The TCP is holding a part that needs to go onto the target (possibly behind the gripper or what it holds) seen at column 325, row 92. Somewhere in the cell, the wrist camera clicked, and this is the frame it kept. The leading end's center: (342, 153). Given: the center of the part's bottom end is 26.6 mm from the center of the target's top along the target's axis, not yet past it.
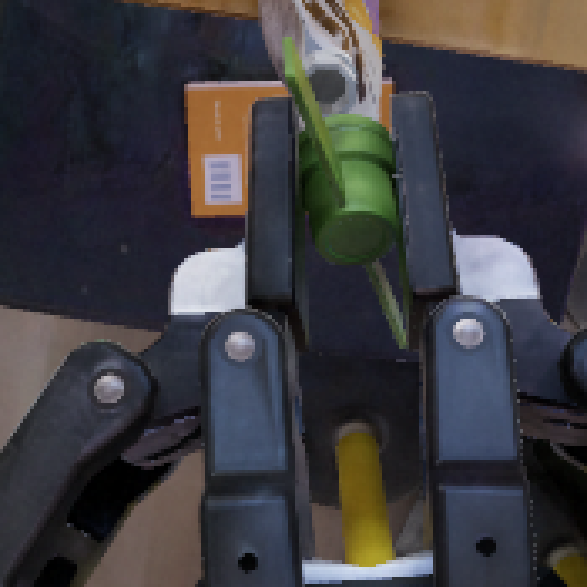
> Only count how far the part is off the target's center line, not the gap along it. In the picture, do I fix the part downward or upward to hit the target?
Fix it upward in the picture.
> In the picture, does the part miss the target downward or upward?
It misses downward in the picture.
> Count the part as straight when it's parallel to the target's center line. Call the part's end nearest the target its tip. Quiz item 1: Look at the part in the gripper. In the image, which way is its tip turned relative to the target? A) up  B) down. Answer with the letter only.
A
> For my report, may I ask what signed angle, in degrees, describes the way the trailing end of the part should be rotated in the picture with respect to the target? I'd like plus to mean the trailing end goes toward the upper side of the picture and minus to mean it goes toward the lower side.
+25°
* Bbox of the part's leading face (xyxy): [289, 112, 395, 192]
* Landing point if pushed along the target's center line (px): (333, 114)
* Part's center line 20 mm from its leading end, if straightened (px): (352, 192)
